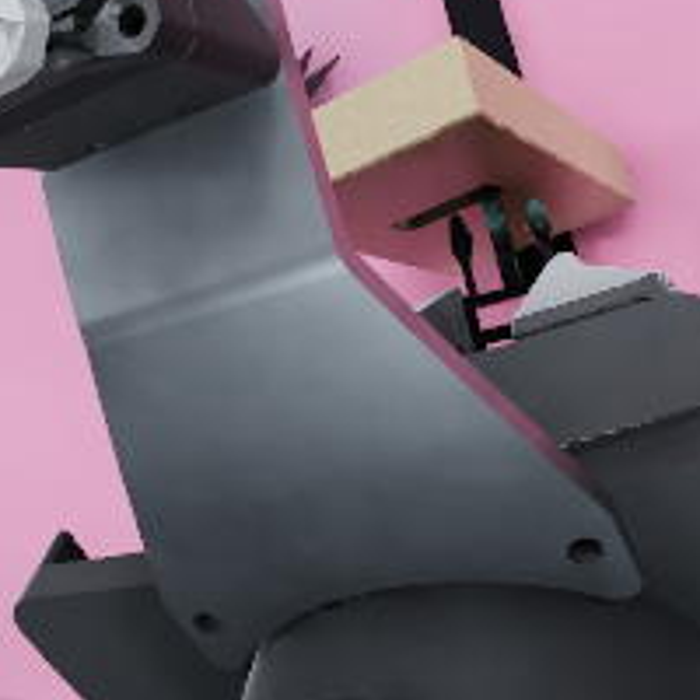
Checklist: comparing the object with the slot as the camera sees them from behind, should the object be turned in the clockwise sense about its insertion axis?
No
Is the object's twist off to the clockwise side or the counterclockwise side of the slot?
clockwise
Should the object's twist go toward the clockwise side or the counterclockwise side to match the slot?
counterclockwise
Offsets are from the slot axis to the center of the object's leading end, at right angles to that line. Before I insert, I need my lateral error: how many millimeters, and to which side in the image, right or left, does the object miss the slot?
9.5 mm, right
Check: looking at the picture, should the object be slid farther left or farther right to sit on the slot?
Farther left
